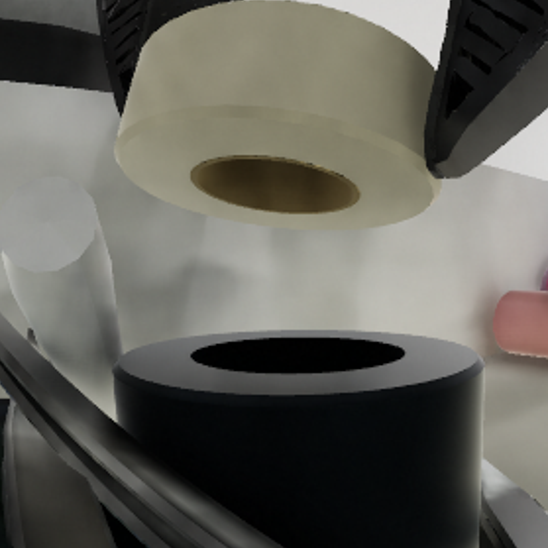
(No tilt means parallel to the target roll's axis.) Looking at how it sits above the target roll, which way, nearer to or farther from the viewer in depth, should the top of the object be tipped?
Toward the viewer

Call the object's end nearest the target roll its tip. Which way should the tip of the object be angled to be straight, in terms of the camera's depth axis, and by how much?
Away from the camera, 10°

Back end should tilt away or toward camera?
toward

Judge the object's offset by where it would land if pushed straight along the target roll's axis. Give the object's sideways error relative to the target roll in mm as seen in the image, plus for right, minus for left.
-3.3 mm

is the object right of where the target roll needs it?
no

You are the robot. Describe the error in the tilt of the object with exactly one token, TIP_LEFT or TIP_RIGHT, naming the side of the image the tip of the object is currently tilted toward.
TIP_LEFT
